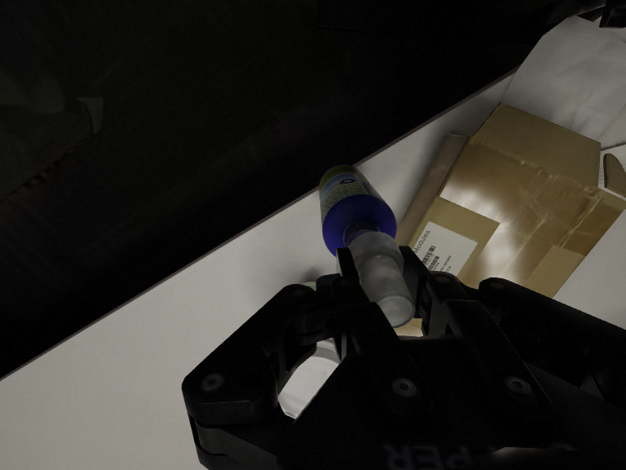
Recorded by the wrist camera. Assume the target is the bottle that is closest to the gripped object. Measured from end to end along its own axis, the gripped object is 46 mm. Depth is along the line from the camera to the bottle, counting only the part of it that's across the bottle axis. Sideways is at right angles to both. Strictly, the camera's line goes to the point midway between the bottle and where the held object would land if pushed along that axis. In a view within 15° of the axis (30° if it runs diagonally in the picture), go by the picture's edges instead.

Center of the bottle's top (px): [364, 244]
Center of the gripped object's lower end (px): [372, 254]
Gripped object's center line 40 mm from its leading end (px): [390, 303]
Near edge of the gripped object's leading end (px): [363, 233]
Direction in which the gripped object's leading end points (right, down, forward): [-0.02, -0.48, 0.88]
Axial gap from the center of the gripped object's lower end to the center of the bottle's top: 21 mm
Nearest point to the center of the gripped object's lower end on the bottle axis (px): [371, 259]
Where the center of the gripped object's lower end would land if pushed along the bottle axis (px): [365, 239]
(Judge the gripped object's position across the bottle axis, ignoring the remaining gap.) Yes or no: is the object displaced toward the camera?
Yes
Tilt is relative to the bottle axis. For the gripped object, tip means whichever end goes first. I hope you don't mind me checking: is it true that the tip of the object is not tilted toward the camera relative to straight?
No
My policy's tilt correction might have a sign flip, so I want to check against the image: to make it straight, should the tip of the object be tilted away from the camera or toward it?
The tip should be tilted away from the camera.
